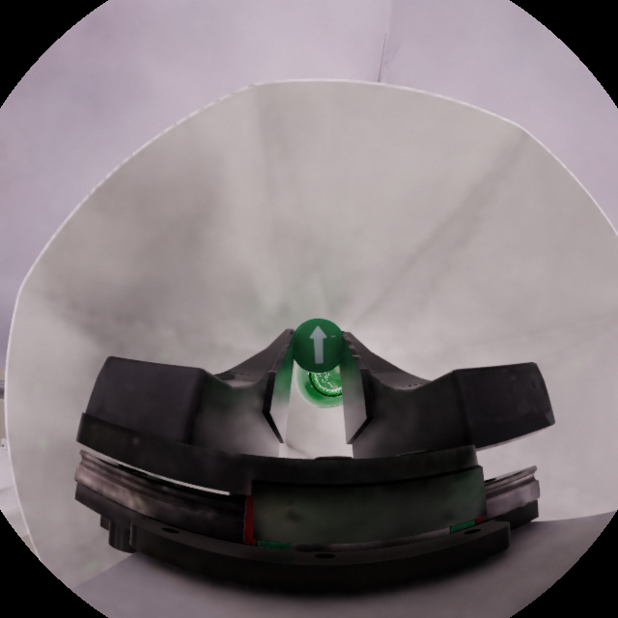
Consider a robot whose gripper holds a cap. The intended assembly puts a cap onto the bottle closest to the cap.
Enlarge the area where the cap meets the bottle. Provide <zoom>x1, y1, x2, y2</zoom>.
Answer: <zoom>230, 260, 390, 420</zoom>
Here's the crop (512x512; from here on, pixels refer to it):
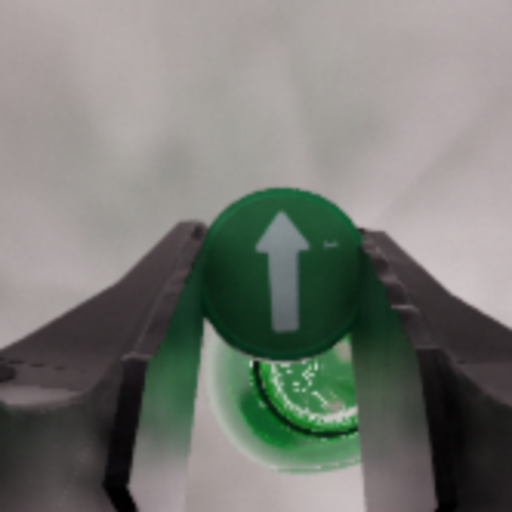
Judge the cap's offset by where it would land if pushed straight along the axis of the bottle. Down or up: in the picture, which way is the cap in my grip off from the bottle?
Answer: up
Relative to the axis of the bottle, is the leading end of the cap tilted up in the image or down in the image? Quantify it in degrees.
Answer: up, 1 degree
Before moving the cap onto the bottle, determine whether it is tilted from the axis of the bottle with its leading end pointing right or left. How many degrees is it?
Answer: left, 1 degree
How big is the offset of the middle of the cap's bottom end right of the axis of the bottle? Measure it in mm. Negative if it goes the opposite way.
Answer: -10
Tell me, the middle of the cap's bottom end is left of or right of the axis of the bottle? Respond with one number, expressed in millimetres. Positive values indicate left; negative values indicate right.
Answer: +10
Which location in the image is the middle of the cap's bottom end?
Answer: (281, 281)
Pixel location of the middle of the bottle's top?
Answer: (332, 362)
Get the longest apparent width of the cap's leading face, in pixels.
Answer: 166 px
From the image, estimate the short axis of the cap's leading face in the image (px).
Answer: 163 px
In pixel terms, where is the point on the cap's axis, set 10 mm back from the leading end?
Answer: (282, 274)
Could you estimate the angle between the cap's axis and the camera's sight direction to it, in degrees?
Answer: 7 degrees
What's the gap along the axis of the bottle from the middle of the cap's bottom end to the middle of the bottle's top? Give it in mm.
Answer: Unclear from nearly end-on: roughly 2 to 18 mm. A side view would settle it.
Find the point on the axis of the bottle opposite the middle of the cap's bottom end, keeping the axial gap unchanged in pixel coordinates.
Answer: (336, 360)
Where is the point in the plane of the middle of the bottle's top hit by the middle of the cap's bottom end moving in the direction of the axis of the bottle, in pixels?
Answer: (280, 287)
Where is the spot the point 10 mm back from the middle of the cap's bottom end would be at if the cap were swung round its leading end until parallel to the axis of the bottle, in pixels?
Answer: (282, 273)
